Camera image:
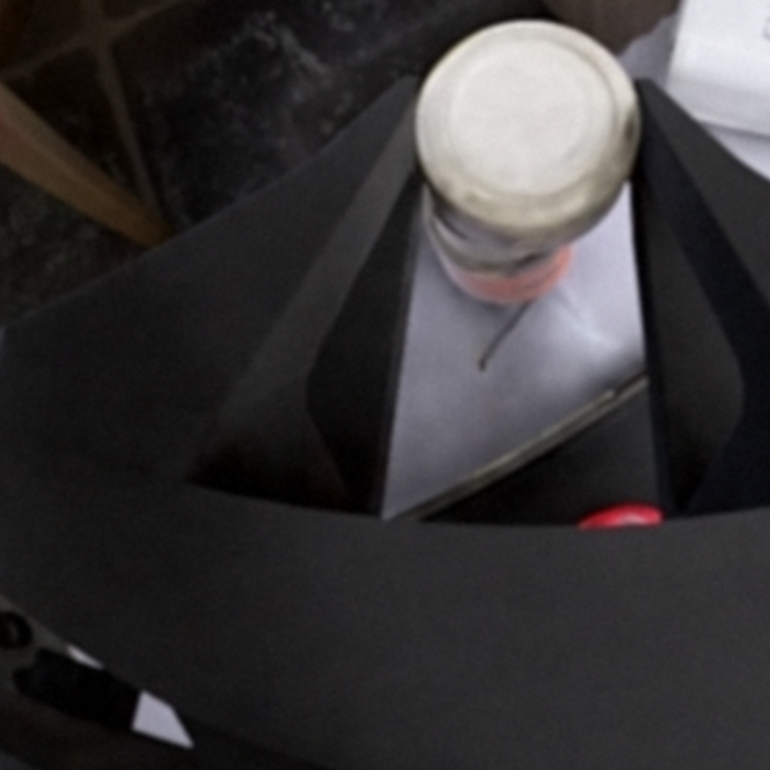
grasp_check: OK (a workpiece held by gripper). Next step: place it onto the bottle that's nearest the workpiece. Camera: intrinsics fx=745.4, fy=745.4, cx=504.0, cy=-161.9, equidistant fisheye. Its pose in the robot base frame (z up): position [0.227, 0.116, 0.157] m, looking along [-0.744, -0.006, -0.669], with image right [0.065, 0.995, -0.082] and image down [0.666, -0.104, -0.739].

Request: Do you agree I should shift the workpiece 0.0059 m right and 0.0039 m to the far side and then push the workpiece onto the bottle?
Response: Not yet. That move goes the wrong way. Swing the workpiece's upper end 3° left, pivoting on its bottom. Move the workpiece 0.0059 m left and 0.0039 m to the far side. Then slide it straight on.
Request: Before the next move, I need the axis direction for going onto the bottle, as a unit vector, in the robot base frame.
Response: [0.00, 0.00, -1.00]
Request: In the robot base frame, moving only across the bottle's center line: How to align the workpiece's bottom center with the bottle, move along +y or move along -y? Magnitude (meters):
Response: -y, 0.0063 m
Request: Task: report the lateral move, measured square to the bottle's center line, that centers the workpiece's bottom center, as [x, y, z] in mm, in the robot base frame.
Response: [-3.2, -6.3, 0.0]
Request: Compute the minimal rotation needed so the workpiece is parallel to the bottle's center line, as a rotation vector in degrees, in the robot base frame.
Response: [3, -1, 0]
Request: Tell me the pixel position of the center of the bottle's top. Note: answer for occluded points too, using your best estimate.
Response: [493, 177]
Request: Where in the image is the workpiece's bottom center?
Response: [526, 152]
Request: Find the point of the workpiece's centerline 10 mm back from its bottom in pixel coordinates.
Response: [526, 125]
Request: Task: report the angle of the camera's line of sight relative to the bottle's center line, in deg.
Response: 22°
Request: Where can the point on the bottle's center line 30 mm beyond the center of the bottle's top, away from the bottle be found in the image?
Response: [473, 97]
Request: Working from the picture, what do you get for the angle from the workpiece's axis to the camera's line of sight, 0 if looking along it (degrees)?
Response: 23°
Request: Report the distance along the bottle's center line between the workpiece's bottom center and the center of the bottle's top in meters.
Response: 0.0165 m
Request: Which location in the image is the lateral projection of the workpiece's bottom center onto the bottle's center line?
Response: [483, 138]
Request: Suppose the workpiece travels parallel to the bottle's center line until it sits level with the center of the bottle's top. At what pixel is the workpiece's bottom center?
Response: [532, 190]
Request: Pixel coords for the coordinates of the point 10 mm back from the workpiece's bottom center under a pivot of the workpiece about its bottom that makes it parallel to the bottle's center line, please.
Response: [522, 124]
